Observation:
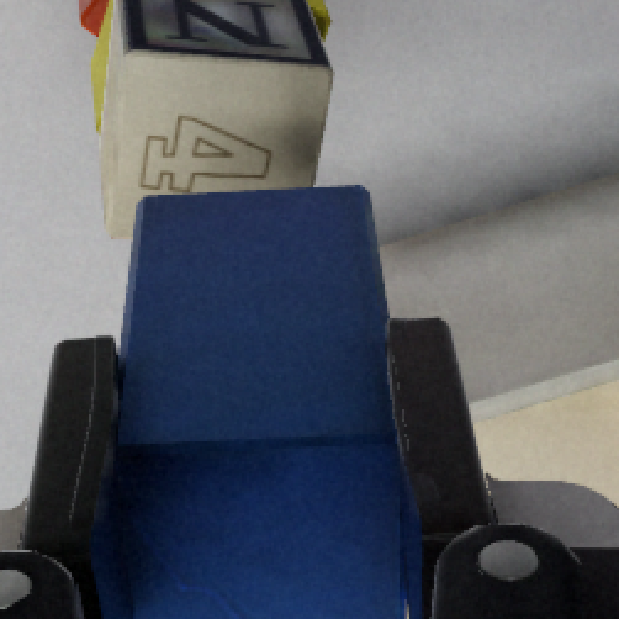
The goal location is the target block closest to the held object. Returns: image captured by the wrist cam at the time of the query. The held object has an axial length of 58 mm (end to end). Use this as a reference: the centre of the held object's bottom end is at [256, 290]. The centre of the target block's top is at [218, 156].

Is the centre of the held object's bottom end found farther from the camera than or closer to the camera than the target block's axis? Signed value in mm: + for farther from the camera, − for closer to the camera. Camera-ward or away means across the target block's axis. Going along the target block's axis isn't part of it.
4.7

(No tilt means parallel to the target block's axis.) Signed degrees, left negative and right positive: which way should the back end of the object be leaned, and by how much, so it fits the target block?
+5°

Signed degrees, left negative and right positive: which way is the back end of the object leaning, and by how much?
-5°

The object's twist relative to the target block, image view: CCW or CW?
CCW

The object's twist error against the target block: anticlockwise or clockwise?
The twist error is anticlockwise.

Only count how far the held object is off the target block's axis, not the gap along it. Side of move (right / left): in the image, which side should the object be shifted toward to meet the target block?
Left

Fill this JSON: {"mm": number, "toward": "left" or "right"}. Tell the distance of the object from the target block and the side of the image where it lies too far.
{"mm": 1.3, "toward": "right"}

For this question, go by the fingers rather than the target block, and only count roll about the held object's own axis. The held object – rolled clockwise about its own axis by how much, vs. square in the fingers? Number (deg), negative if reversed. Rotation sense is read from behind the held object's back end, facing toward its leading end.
1

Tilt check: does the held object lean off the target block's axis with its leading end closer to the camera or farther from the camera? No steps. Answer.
farther

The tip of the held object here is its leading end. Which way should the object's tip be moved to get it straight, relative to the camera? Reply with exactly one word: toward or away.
toward
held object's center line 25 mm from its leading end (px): [258, 392]
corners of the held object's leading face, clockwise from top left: [133, 193], [369, 182], [372, 381], [152, 391]
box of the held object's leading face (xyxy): [133, 182, 372, 391]
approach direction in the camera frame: [-0.11, -0.55, 0.83]
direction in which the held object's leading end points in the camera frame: [0.00, -0.52, 0.85]
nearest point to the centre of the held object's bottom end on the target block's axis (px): [240, 261]
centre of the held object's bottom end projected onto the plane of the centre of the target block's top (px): [233, 183]
